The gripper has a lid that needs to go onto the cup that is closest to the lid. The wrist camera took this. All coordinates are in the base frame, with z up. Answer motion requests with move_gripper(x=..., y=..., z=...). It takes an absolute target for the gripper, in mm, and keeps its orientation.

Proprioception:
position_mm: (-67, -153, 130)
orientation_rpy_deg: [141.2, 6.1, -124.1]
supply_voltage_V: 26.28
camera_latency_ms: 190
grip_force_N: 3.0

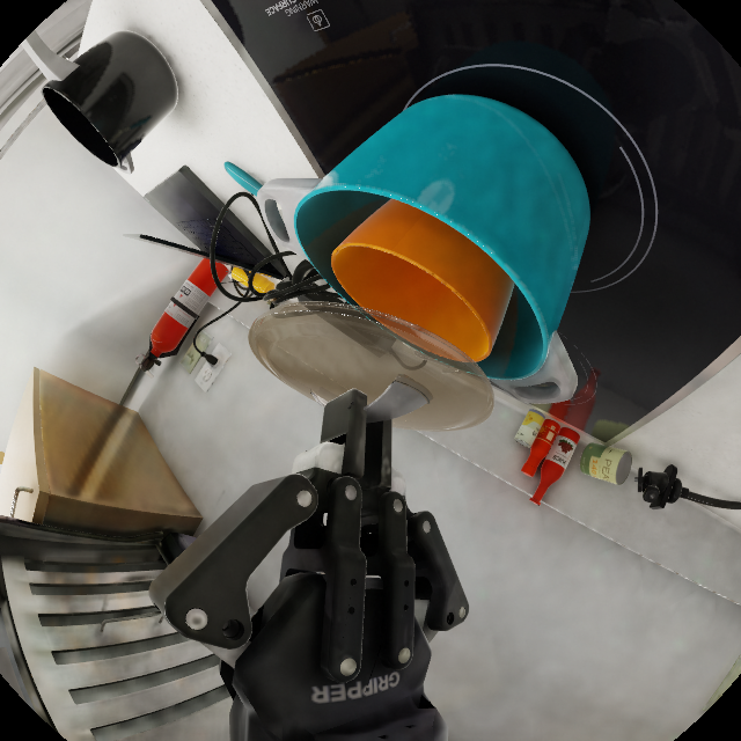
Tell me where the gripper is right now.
(-67, -153, 130)

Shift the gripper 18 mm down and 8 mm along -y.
move_gripper(x=-67, y=-161, z=112)
